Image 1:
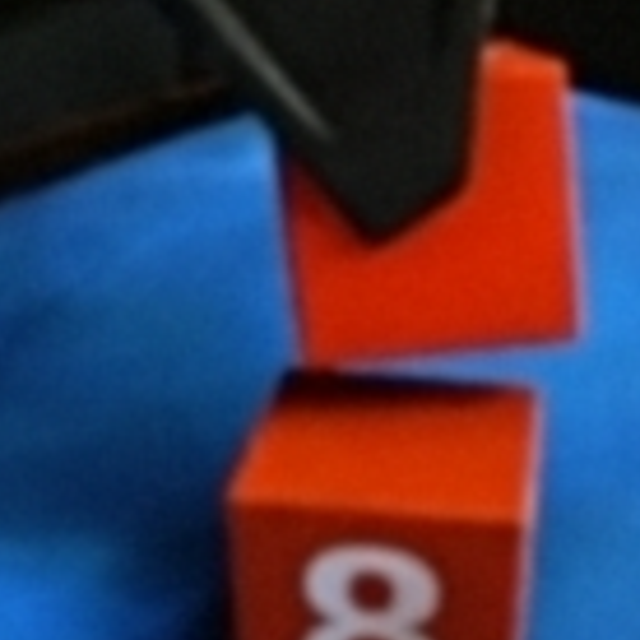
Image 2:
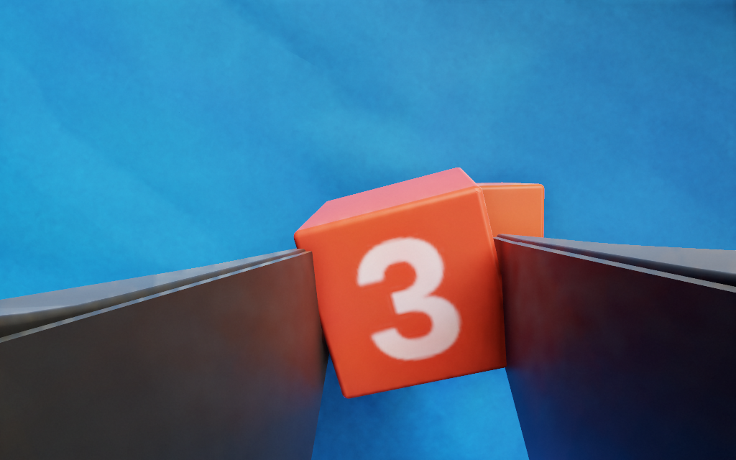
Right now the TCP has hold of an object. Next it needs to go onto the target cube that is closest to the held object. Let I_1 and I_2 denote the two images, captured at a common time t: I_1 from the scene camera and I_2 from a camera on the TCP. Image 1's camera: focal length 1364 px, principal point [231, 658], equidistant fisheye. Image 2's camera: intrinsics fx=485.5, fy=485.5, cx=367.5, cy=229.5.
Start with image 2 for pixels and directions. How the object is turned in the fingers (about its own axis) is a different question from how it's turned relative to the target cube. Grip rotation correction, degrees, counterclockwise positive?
-11°

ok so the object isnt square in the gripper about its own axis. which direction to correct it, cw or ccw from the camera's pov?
cw

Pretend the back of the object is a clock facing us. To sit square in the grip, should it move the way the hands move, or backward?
It should move the way the hands move, 11°.

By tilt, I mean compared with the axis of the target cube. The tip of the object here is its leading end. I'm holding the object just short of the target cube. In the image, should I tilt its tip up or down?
Down

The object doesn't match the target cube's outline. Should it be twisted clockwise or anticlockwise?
clockwise

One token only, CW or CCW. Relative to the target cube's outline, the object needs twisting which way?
CW

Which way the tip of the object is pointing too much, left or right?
It points too much to the right.

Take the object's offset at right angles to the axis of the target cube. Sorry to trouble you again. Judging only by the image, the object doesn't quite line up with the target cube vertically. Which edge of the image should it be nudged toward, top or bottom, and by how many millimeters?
Bottom, 1.1 mm

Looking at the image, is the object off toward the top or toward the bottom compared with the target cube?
It's off toward the top of the image.

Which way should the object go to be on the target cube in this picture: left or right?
right

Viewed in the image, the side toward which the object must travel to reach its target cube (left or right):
Right
